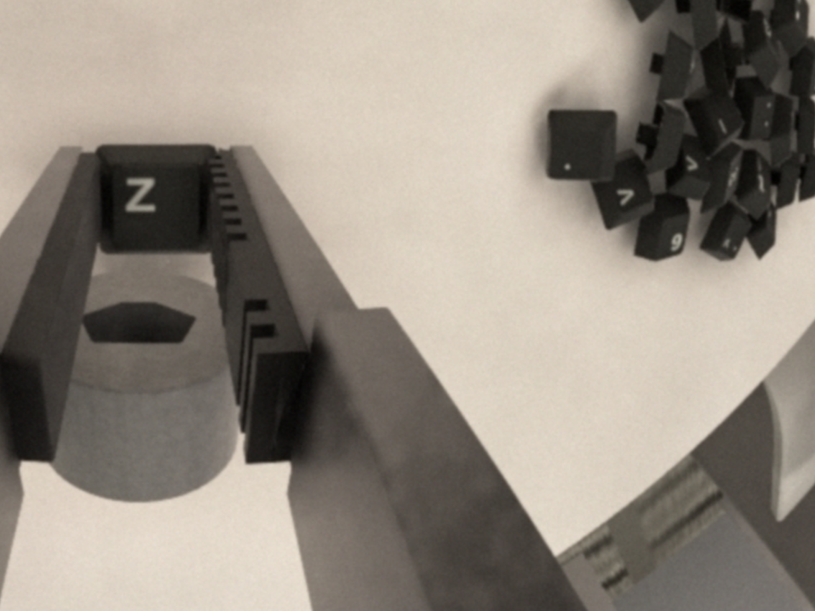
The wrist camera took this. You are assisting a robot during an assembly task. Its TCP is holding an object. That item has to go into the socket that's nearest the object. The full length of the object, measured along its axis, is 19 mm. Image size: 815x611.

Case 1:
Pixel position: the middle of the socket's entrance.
[137, 321]

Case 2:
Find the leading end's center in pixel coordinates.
[156, 258]

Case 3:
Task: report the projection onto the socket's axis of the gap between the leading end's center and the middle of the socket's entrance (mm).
9.9 mm

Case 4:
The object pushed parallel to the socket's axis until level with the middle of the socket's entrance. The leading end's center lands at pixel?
[156, 310]

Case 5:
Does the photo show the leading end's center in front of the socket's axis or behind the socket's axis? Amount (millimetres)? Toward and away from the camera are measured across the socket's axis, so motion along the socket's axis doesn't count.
Behind, 3.3 mm

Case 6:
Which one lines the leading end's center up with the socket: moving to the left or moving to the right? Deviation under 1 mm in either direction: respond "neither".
Left

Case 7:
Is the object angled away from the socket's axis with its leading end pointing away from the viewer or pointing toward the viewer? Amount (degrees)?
0°
